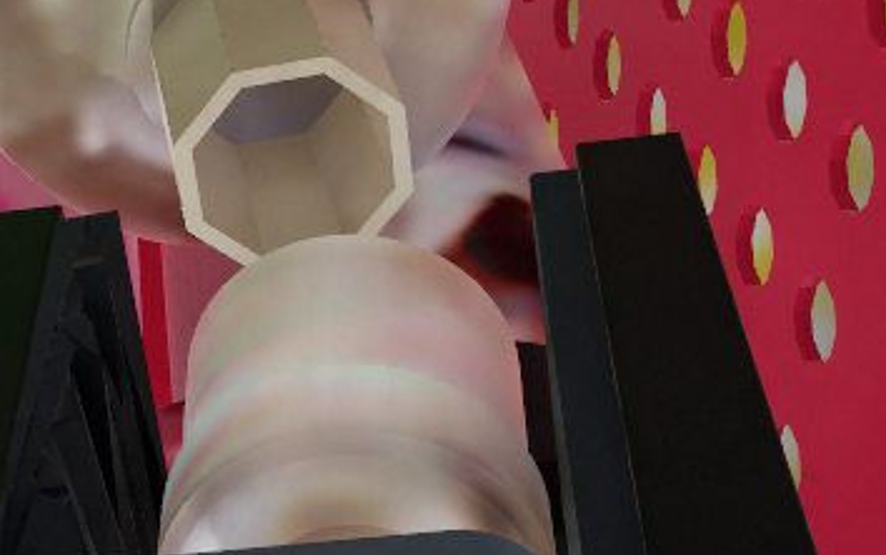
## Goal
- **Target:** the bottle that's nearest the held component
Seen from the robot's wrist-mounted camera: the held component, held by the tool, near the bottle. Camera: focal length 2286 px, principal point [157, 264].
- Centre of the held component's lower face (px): [352, 379]
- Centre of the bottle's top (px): [295, 170]
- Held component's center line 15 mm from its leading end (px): [347, 502]
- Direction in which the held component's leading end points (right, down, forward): [0.10, -0.49, 0.86]

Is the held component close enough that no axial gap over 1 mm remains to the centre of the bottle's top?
No
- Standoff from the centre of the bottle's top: 25.6 mm
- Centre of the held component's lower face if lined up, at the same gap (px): [347, 335]
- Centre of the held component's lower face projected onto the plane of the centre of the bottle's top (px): [300, 211]

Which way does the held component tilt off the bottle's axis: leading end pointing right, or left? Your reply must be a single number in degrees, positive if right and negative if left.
10

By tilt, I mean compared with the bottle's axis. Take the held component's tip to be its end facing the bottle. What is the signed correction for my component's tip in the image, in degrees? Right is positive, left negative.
-10°

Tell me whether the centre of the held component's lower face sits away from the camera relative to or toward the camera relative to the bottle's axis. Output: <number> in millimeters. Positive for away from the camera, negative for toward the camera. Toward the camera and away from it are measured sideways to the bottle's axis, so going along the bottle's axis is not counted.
3.7

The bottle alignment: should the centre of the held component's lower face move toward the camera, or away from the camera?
Toward
